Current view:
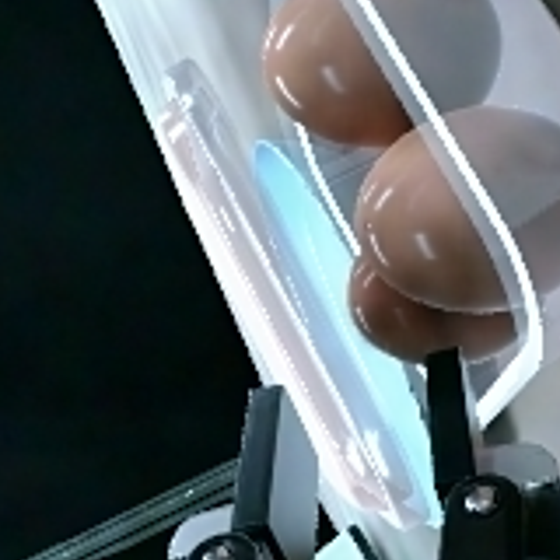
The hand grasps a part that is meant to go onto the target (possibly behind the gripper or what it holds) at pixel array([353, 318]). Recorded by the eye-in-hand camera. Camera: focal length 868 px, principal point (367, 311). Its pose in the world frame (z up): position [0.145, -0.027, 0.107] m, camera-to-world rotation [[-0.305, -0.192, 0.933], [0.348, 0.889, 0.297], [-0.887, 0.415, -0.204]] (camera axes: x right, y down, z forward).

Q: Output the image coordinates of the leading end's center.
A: (301, 306)

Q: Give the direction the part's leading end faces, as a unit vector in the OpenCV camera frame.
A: [0.88, -0.46, 0.15]

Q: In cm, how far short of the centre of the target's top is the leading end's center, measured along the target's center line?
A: 0.99 cm

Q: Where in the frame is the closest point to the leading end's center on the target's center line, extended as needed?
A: (315, 336)

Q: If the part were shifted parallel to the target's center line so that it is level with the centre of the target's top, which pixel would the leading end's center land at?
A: (339, 289)

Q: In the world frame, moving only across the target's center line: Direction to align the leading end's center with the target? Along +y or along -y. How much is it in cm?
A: +y, 0.73 cm

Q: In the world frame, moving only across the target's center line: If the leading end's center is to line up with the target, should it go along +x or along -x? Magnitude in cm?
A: Unclear from this view: somewhere between 1.10 cm -x and 0.00 cm. A closer look or another angle would help.

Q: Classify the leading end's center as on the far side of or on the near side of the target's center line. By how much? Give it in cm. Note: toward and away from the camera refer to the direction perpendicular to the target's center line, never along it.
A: Can't tell exactly from this view: probably between 0.70 cm to the near side and 1.20 cm to the far side. A closer look or another angle would help.

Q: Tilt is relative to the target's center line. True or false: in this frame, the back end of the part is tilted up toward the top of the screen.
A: False

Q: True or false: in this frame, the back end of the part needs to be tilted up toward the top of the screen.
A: True

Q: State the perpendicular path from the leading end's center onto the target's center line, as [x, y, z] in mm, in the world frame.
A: [-2.5, 7.3, 0.0]

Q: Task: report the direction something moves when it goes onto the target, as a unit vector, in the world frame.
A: [0.00, 0.00, -1.00]

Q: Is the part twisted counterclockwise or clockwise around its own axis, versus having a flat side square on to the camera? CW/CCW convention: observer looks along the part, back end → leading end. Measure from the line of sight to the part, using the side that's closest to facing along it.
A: counterclockwise

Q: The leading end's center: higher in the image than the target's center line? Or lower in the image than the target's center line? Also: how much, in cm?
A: higher, 0.77 cm

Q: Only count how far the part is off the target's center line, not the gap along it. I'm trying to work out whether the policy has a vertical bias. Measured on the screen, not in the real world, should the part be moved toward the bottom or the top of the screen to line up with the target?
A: Bottom

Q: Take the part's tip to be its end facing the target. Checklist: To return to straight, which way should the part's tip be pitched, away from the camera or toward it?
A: The tip should be pitched 3.0° away from the camera.

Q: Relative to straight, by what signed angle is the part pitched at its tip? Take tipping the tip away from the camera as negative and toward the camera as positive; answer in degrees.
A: +3.0°

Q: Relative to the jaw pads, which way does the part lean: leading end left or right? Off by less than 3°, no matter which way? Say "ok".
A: right

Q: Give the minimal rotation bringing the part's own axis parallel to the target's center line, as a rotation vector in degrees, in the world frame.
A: [3, -2, 0]
